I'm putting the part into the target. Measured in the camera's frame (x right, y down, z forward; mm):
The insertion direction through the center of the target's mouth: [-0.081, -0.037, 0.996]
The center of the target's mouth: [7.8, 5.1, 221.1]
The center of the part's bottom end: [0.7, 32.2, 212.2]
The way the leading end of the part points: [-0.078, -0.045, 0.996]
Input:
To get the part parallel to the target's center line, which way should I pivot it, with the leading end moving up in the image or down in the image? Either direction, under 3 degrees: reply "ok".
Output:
ok
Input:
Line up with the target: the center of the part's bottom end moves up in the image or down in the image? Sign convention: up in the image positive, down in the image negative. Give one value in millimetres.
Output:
26.7
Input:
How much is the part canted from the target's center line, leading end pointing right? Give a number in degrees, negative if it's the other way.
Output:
0.2
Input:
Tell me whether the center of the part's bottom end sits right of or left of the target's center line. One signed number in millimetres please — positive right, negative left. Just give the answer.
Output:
-7.9
